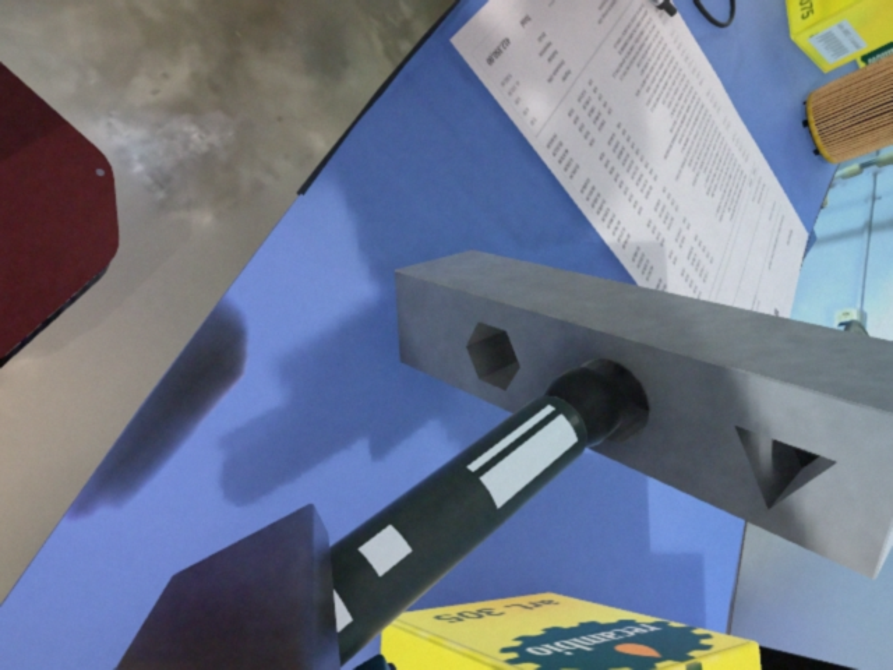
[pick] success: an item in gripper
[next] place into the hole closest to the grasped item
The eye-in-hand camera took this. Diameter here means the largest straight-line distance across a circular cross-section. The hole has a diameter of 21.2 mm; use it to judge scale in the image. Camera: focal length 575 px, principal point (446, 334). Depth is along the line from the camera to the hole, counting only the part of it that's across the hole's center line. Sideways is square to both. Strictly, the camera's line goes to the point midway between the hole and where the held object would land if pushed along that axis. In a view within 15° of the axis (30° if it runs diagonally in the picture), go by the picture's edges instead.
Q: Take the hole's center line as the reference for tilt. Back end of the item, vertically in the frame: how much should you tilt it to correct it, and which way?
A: 5.6°, up
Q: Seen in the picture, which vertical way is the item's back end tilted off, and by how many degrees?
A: Down, 5.6°
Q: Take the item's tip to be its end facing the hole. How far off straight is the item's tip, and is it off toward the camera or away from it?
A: 4.8°, toward the camera
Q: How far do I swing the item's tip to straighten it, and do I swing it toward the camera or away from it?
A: 4.8°, away from the camera
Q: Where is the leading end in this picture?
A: (594, 396)
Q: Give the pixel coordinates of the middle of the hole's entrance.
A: (608, 400)
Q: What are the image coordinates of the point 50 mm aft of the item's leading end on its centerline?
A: (443, 517)
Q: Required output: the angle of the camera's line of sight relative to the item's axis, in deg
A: 45.9 degrees
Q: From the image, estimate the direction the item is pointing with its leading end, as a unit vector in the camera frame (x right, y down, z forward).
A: [0.71, -0.39, 0.58]
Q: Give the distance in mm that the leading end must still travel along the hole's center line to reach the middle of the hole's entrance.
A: 3.6 mm
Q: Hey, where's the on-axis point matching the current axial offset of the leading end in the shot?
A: (599, 405)
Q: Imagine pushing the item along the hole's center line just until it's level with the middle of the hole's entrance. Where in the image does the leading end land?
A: (603, 391)
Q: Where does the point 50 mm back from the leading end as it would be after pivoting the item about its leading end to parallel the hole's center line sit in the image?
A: (439, 489)
